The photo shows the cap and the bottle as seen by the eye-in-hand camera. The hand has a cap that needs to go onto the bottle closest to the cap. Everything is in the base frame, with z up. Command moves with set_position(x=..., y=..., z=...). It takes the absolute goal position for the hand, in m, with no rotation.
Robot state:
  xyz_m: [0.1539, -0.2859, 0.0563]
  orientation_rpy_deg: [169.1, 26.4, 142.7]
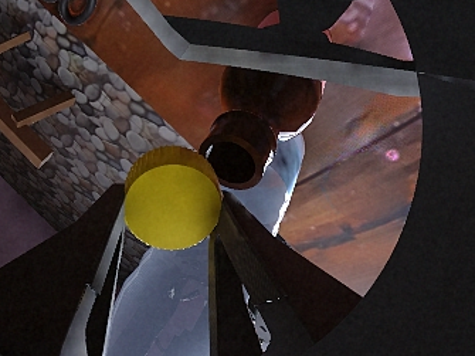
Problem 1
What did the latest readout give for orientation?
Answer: [169.1, 26.4, 142.7]

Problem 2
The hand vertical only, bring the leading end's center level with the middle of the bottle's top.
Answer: set_position(x=0.1539, y=-0.2859, z=0.0353)
